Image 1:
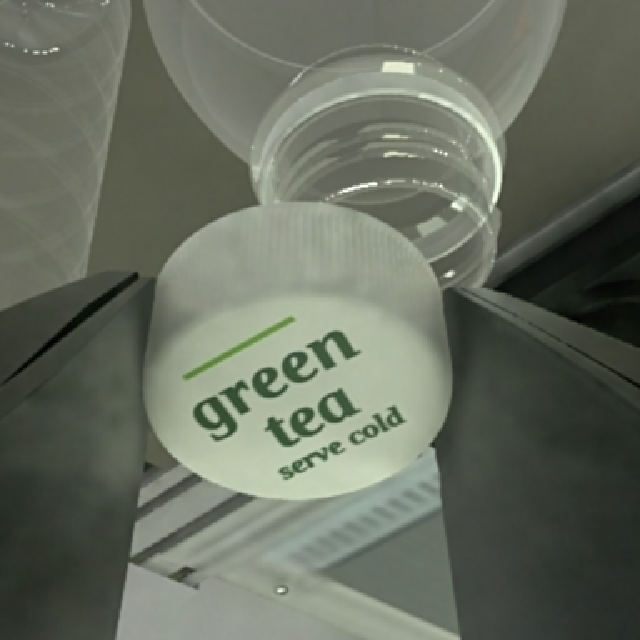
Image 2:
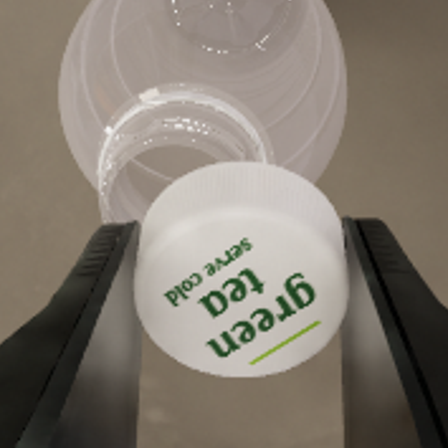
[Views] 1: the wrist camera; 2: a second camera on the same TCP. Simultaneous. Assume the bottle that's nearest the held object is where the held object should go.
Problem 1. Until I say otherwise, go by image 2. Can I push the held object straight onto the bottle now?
Not yet. Tilt the held object's tail end 2 degrees left and 7 degrees towards the camera, pivoting on its leading end. Shift the held object 10.9 mm left. Then guide it straight on.
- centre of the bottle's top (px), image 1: [389, 260]
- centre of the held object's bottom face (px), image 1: [297, 319]
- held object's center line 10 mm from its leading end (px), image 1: [298, 388]
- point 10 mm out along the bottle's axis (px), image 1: [397, 326]
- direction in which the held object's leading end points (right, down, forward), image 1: [-0.05, -0.63, 0.78]
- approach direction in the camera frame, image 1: [-0.06, -0.72, 0.70]
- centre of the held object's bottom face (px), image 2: [241, 250]
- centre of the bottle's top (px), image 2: [175, 209]
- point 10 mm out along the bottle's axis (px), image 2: [169, 237]
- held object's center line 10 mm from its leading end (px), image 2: [241, 292]
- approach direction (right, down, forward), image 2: [0.04, -0.45, 0.89]
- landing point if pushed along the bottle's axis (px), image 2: [243, 218]
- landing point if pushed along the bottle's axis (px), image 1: [295, 247]

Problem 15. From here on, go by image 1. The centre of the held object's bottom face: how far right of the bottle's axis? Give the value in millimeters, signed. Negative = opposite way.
-10.5
